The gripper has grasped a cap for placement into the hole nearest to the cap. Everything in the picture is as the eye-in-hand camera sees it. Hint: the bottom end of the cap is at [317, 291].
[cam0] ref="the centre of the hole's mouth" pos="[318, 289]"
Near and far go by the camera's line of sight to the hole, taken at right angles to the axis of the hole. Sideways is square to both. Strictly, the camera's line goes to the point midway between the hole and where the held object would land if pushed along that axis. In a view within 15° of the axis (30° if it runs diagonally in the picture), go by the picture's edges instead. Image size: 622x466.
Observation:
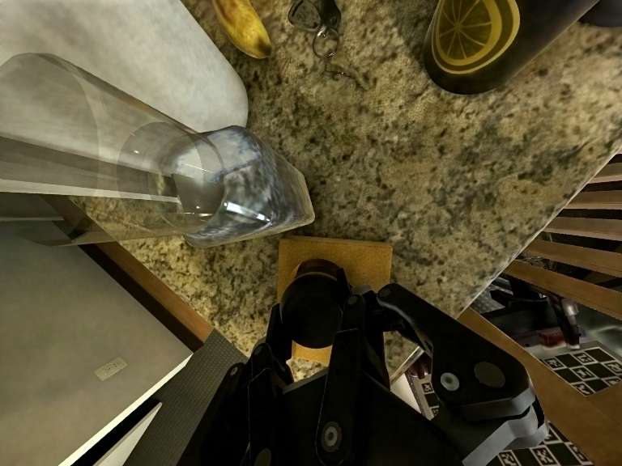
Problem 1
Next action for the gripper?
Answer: Tilt the cap's tail end 9 degrees left, pivoting on its leading end. Then push it straight in.
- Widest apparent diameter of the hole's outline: 65 px
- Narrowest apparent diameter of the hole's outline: 60 px
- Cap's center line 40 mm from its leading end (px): [314, 318]
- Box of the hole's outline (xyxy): [287, 258, 350, 320]
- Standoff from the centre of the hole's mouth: 4.1 mm
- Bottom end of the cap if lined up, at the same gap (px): [317, 291]
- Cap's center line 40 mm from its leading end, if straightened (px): [306, 313]
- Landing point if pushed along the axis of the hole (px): [318, 290]
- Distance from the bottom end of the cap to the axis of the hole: 0.2 mm
